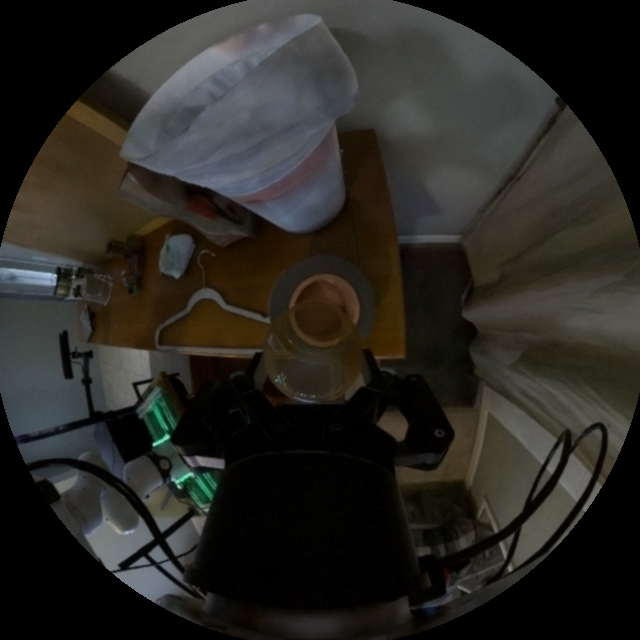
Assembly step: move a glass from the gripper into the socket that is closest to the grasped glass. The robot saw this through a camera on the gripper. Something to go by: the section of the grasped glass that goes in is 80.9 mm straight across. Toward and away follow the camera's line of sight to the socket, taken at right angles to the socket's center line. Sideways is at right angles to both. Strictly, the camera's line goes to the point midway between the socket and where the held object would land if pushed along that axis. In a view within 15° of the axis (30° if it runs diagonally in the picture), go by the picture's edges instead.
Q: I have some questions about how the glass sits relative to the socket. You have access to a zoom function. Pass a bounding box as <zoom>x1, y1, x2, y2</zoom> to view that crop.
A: <zoom>200, 220, 400, 420</zoom>
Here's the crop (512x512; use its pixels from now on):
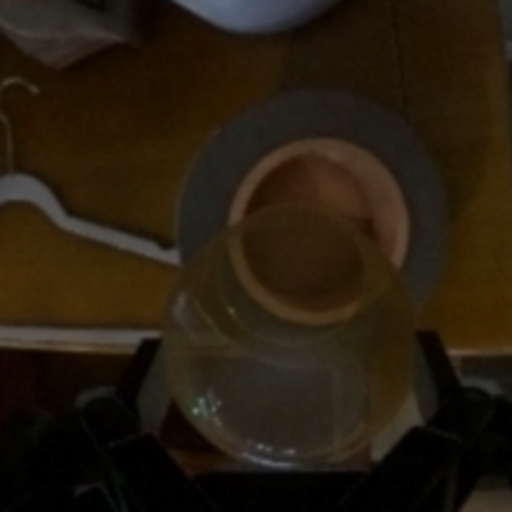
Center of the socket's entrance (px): [321, 232]
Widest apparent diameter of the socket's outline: 162 px
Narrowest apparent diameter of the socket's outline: 154 px
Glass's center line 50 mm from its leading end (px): [290, 320]
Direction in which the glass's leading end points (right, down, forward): [-0.01, -0.30, 0.95]
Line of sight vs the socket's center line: 17 deg
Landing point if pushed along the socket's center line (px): [277, 264]
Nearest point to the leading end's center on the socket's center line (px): [342, 240]

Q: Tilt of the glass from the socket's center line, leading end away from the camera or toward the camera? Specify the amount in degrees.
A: Away, 7 deg

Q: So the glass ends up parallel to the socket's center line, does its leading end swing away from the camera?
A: No

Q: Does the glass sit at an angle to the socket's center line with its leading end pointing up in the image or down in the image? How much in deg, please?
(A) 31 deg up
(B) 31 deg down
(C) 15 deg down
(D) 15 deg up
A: D

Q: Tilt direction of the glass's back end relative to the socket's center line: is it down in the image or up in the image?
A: Down

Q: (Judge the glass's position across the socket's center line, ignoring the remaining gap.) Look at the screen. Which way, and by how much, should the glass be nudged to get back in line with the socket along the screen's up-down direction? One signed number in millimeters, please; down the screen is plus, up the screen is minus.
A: -25.4 mm

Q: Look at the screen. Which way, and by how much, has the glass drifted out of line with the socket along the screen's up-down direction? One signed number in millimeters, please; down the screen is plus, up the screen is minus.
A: +25.4 mm

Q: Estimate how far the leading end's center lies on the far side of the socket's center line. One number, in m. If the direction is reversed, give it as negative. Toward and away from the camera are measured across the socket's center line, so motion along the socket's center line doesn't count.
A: -0.0127

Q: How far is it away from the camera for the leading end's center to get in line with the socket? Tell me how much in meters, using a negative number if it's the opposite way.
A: 0.0127
